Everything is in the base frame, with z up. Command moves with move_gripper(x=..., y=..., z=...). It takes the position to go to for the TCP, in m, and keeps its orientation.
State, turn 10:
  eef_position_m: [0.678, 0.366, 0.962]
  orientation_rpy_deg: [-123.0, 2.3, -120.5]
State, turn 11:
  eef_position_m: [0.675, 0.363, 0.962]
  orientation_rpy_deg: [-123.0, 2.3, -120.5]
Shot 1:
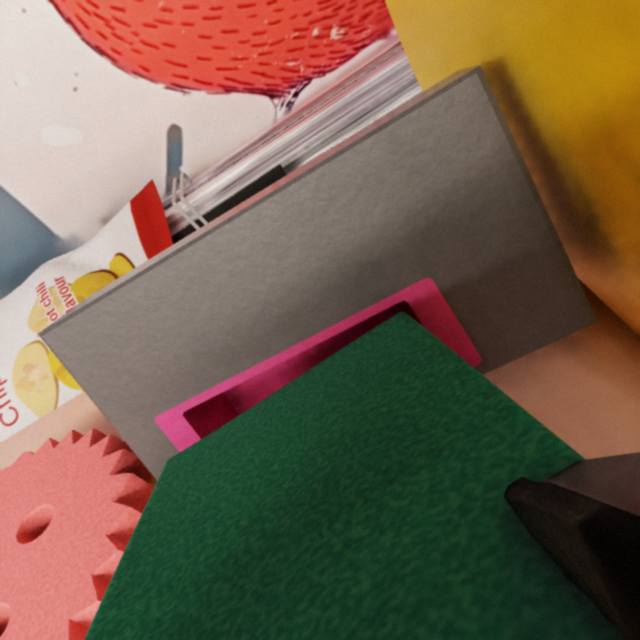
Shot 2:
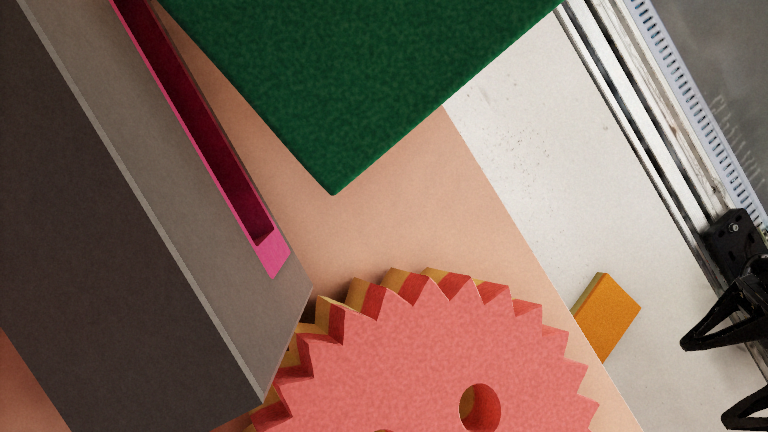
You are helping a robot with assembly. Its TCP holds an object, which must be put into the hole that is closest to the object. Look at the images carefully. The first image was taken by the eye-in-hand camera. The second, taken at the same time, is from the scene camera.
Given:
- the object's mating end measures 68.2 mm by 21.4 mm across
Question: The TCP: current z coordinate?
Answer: 0.962
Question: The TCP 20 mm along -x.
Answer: move_gripper(x=0.655, y=0.363, z=0.962)
